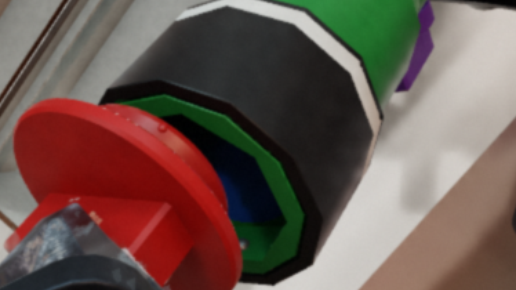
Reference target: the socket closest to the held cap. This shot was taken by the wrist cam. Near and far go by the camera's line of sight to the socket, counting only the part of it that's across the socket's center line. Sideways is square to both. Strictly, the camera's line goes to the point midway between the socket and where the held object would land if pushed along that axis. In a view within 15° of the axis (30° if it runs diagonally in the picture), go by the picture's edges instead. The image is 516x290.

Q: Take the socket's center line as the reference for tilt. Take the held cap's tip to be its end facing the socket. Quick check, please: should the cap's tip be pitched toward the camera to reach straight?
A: No
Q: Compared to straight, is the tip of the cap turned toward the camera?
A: Yes
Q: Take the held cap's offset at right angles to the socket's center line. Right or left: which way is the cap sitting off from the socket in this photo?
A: left
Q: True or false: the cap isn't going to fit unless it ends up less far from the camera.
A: False
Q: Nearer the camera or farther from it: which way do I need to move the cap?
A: Farther from it.
